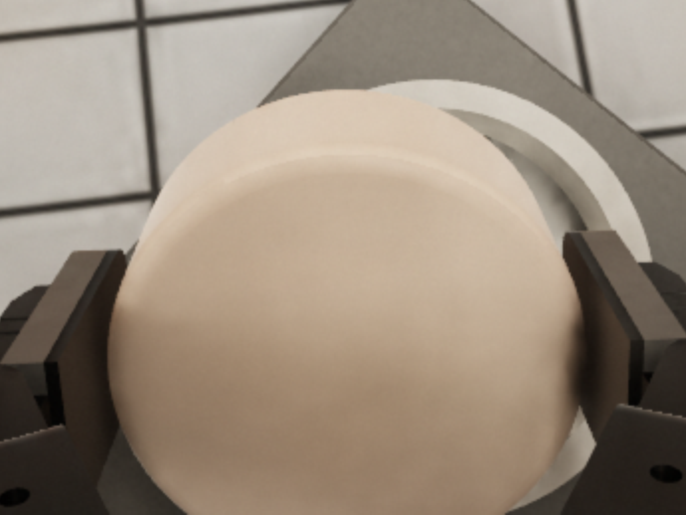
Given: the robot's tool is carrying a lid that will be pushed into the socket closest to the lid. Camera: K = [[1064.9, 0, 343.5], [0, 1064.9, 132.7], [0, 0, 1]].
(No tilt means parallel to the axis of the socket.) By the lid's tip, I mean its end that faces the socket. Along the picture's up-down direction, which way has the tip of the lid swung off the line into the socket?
Upward
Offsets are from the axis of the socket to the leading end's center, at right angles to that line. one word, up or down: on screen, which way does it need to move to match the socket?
up
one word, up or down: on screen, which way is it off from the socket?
down
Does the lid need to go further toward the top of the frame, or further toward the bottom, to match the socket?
Further toward the top
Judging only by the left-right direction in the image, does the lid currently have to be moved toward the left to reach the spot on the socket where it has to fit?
No
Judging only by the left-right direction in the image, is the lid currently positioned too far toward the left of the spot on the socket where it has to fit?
Yes
